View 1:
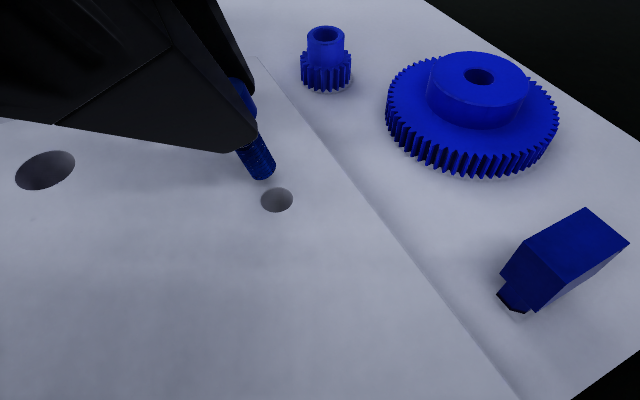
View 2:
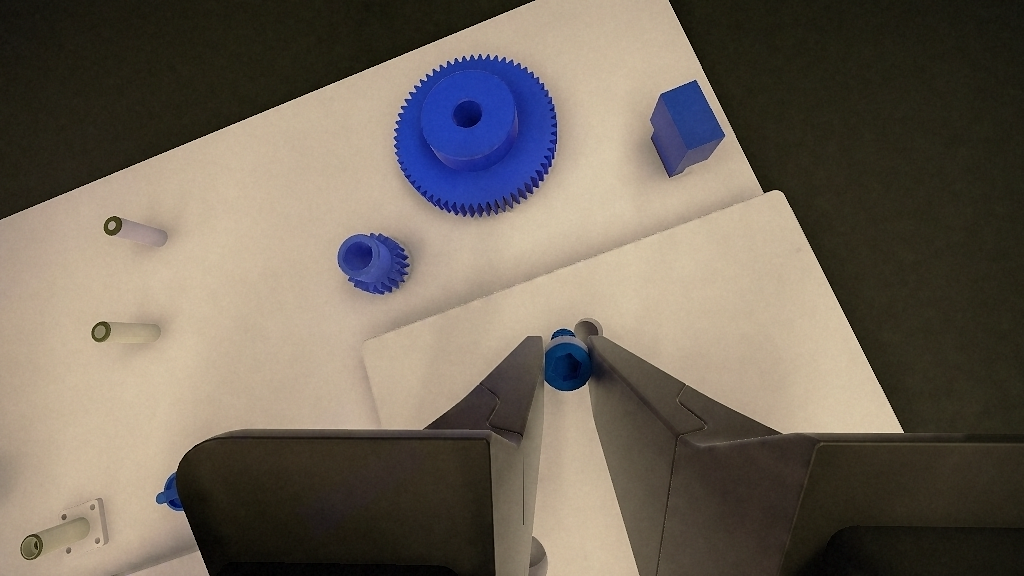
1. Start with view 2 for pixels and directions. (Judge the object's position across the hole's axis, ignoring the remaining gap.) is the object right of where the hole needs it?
no
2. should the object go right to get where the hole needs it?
yes
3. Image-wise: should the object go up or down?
Up
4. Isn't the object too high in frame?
No
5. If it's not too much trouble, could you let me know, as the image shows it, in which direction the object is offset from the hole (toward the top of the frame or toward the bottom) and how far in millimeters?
Toward the bottom of the frame, 3 mm
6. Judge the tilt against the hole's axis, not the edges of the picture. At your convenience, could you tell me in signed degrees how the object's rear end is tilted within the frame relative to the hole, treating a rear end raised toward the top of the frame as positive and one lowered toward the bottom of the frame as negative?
-15°
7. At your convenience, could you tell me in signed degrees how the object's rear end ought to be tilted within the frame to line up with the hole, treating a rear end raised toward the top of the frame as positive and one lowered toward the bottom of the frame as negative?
+15°
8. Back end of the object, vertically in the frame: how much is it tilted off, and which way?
15°, down
